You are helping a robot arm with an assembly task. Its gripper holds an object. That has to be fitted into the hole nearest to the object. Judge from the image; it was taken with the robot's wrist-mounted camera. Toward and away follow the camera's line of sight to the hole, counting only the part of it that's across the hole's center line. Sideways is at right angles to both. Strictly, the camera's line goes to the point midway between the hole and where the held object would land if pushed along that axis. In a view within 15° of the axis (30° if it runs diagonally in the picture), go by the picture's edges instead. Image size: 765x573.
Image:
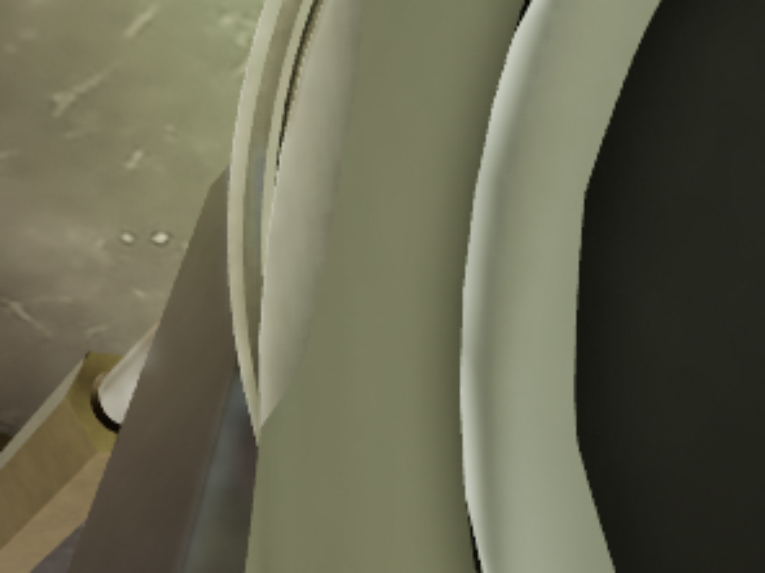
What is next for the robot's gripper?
Shift the object 0.0046 m further from the camera. Then push it straight in.
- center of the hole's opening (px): [120, 402]
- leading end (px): [122, 400]
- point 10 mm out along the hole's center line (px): [152, 369]
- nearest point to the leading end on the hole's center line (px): [140, 381]
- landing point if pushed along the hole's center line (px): [102, 421]
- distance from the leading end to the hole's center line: 0.0046 m
